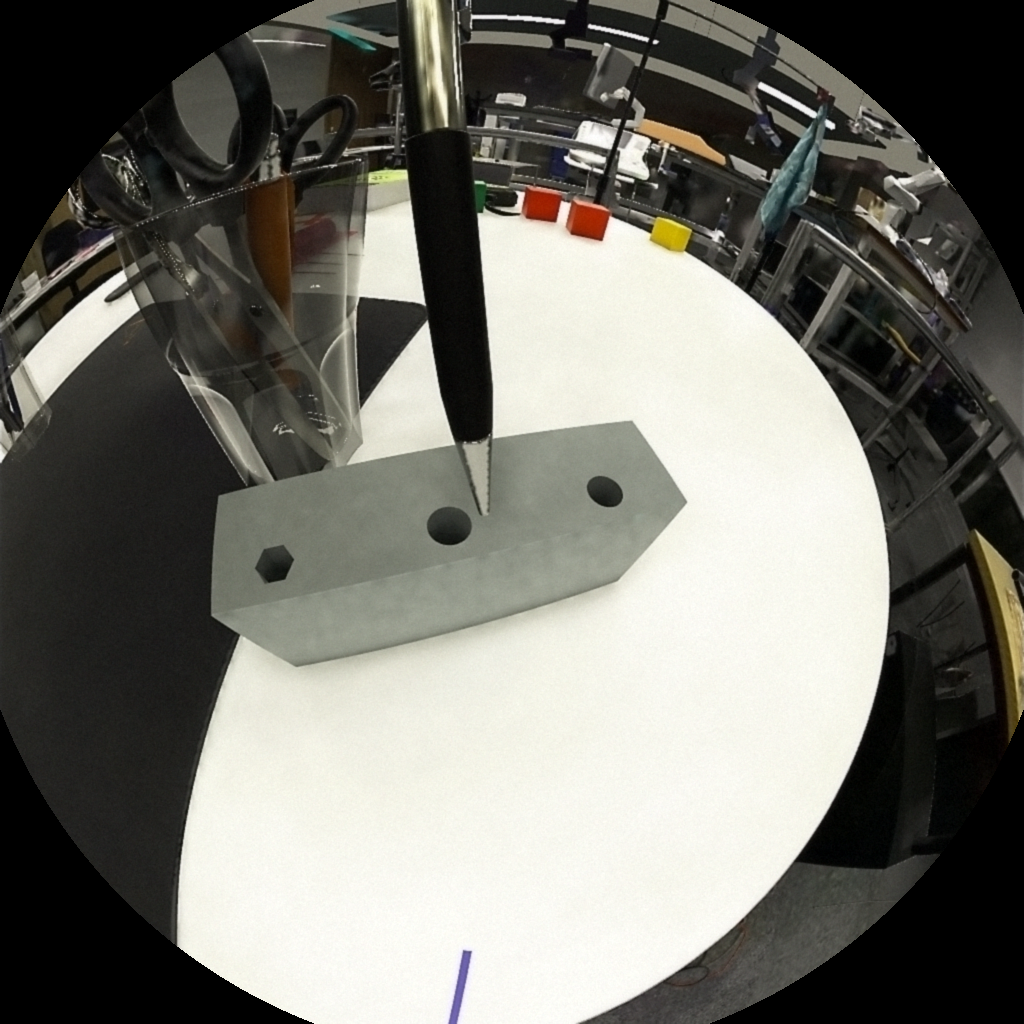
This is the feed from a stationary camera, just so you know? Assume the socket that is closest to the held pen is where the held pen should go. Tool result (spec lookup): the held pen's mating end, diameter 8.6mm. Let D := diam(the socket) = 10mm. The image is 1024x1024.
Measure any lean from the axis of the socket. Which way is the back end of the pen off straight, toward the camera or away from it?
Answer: Away from the camera, by 12°.

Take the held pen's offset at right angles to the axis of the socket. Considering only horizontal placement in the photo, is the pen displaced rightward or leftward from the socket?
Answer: It's displaced rightward.

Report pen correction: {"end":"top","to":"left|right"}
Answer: {"end":"top","to":"right"}

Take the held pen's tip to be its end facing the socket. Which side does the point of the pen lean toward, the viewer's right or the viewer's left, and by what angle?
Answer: The viewer's right, 12°
